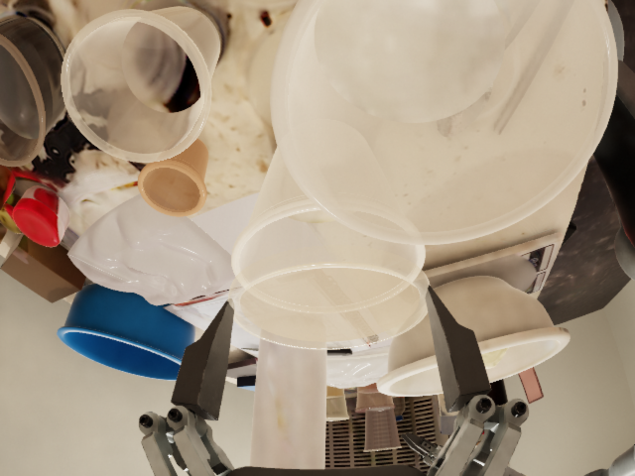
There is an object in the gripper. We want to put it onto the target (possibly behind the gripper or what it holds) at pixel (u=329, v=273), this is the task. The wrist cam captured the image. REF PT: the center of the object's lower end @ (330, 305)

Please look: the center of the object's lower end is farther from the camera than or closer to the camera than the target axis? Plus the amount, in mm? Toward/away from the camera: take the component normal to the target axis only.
Farther, 1.0 mm
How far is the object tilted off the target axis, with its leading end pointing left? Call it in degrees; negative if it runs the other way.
-1
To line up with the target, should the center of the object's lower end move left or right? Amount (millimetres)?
Right, 0.4 mm
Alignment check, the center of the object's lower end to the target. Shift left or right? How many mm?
Right, 0.4 mm
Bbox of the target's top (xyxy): [231, 203, 425, 314]
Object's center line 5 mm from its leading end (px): (330, 314)
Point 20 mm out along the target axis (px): (330, 304)
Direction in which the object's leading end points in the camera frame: [-0.01, -0.78, 0.63]
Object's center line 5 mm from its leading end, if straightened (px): (330, 314)
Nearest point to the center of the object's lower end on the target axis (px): (330, 304)
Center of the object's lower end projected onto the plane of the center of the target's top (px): (328, 274)
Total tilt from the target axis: 1 deg
